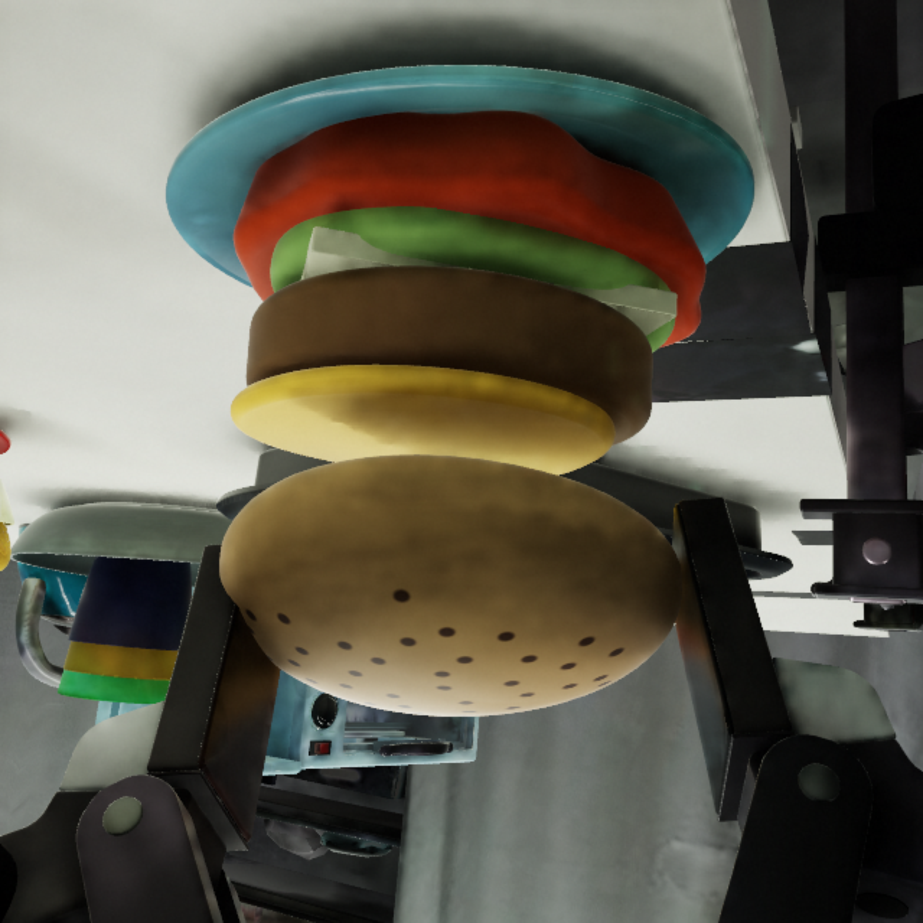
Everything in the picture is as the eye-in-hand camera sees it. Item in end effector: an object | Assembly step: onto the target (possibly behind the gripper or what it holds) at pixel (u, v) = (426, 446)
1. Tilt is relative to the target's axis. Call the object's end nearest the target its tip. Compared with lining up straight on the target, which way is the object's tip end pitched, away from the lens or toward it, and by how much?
Away from the lens, 19°
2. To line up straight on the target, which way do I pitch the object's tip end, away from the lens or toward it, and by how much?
Toward the lens, 19°
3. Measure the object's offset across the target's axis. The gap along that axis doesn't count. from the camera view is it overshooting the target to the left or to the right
to the right
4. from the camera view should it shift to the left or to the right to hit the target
to the left
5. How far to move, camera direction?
10 mm away from the camera.
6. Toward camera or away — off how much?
10 mm toward the camera.
